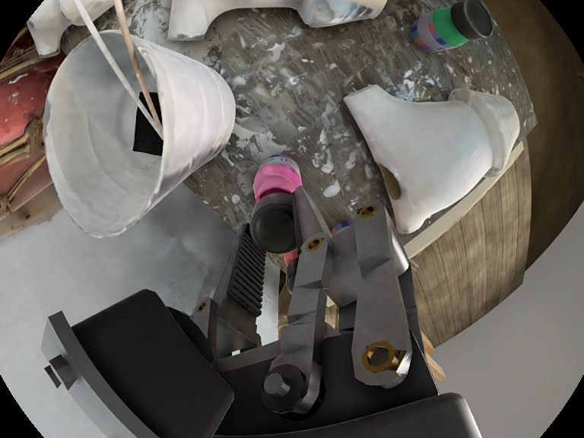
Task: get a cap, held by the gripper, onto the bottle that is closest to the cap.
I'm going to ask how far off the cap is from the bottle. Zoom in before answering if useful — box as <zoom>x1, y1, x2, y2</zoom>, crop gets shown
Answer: <zoom>230, 160, 330, 260</zoom>
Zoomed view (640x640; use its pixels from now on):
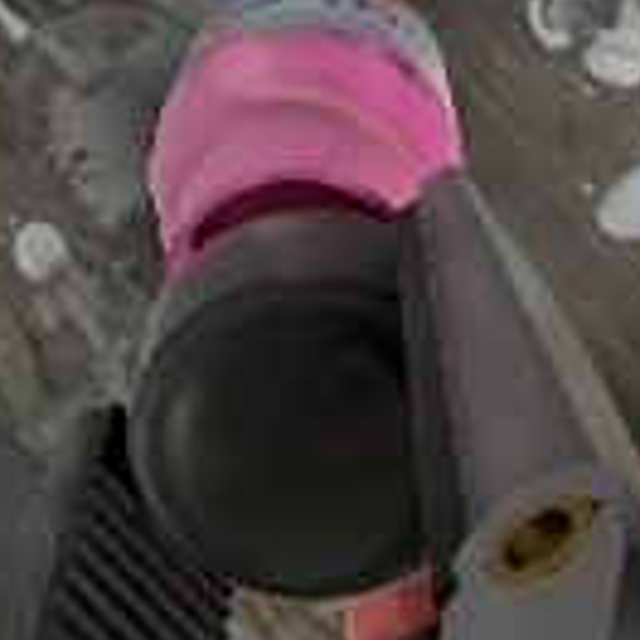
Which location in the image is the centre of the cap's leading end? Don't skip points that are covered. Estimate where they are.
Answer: [315, 370]
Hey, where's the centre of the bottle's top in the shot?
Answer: [295, 296]
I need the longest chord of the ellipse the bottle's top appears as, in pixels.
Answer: 273
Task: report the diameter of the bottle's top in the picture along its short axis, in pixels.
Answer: 246
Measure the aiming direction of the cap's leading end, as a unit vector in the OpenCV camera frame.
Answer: [-0.04, -0.46, 0.89]
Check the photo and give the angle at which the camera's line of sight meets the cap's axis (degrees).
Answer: 27
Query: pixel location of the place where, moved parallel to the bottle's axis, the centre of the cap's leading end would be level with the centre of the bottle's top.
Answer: [316, 354]
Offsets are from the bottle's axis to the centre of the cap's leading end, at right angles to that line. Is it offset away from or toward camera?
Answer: Away
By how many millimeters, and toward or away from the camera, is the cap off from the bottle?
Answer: 6 mm away from the camera.
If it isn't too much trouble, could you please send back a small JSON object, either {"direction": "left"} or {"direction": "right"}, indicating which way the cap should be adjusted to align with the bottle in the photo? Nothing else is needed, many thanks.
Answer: {"direction": "left"}
